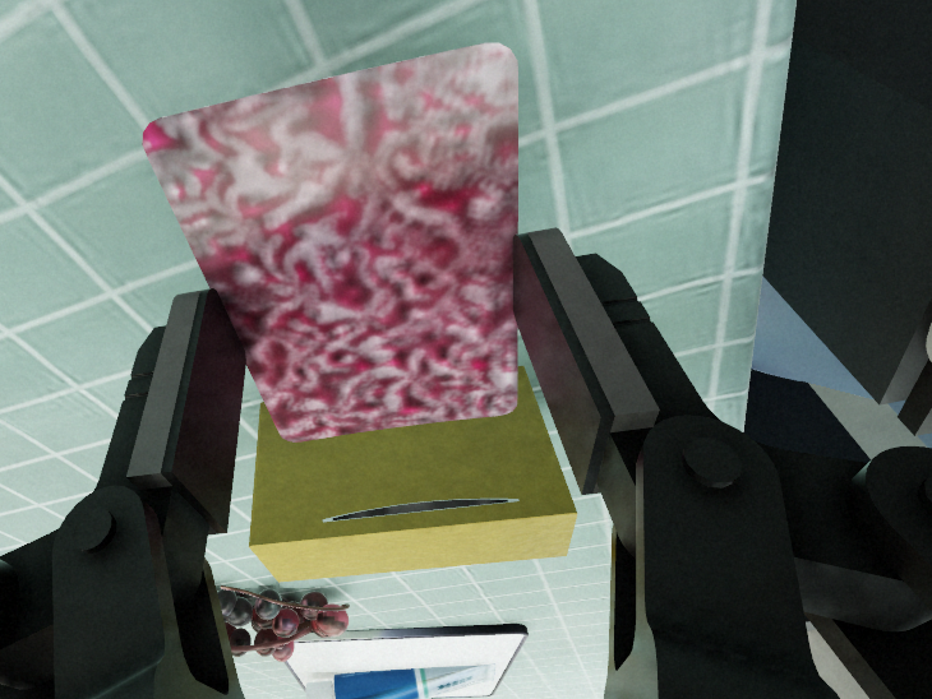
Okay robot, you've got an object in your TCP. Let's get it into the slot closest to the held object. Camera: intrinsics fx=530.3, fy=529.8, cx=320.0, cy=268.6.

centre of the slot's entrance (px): (417, 507)
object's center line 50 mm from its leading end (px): (360, 272)
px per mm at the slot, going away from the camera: 3.0
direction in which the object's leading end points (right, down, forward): [0.22, 0.76, 0.61]
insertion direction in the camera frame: [0.22, 0.71, 0.67]
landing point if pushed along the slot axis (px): (421, 530)
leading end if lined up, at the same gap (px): (393, 401)
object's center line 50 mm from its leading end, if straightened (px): (363, 285)
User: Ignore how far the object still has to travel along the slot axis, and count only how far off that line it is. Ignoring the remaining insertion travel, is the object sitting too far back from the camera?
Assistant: No.
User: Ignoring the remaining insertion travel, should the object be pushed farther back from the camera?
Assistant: Yes.
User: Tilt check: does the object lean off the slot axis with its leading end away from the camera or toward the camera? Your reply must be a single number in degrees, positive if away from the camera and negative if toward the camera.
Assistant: -4
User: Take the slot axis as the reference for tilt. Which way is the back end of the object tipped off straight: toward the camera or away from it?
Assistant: The back end is tipped away from the camera.
